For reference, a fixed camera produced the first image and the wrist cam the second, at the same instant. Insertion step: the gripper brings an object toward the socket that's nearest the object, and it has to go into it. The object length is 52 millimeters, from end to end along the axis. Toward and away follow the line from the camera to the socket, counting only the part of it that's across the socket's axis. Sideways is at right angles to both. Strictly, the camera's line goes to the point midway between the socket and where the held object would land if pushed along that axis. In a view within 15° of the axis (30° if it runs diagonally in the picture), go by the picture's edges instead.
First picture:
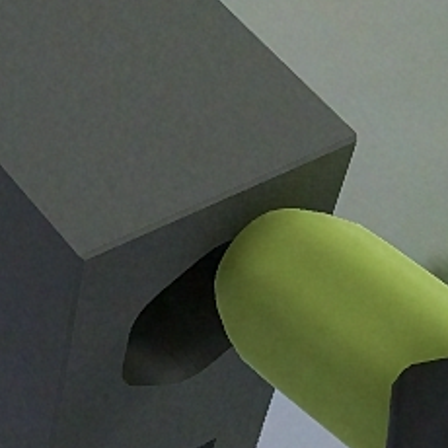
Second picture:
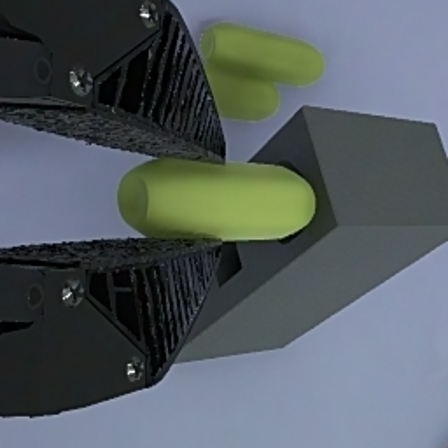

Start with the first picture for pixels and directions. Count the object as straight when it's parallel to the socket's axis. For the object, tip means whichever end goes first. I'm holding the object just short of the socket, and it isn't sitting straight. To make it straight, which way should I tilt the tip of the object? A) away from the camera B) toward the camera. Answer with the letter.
B

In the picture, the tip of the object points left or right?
left

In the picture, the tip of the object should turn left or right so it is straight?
right

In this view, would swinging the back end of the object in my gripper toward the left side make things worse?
No

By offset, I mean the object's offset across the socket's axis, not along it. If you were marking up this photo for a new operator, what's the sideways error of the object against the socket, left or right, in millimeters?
Right, 9 mm

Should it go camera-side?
No.
